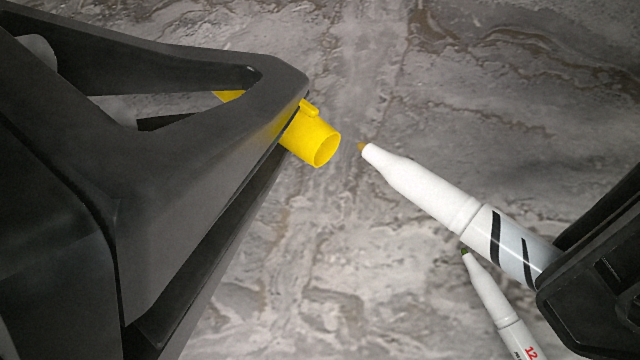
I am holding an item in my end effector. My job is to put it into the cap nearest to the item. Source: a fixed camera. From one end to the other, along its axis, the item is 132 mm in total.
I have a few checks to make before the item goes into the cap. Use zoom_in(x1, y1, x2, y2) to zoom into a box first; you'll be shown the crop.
zoom_in(280, 70, 450, 240)
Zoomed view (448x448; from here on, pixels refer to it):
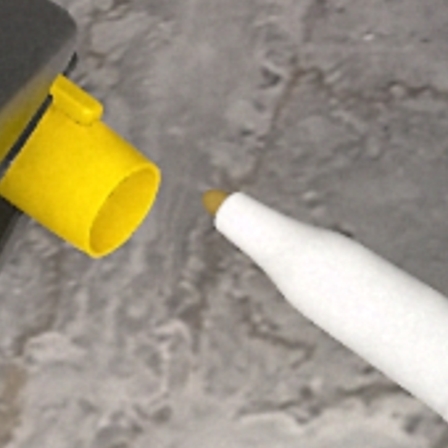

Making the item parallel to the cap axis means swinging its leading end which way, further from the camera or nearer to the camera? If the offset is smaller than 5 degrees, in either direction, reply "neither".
neither
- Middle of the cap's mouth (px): x=124, y=211

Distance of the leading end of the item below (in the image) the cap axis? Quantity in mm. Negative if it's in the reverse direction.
-5.8

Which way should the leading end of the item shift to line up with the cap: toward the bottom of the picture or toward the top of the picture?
Down
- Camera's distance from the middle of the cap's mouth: 11.2 cm
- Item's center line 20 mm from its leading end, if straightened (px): x=381, y=316
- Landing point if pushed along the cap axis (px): x=151, y=157
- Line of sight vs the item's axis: 69 degrees
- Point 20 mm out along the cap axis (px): x=287, y=330
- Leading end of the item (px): x=203, y=193
